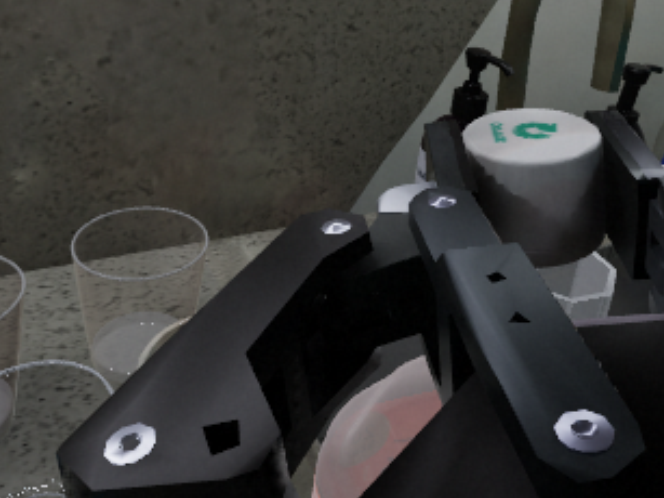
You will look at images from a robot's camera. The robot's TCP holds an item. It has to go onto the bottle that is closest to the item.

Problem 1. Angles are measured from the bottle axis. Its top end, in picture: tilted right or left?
left
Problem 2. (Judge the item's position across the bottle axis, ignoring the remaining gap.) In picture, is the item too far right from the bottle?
No
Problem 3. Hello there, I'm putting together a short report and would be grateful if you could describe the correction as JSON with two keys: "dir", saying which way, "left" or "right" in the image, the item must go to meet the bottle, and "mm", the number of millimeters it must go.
{"dir": "right", "mm": 8}
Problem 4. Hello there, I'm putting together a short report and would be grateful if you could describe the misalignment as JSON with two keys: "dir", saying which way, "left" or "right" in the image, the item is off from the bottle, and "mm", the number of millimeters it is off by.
{"dir": "left", "mm": 8}
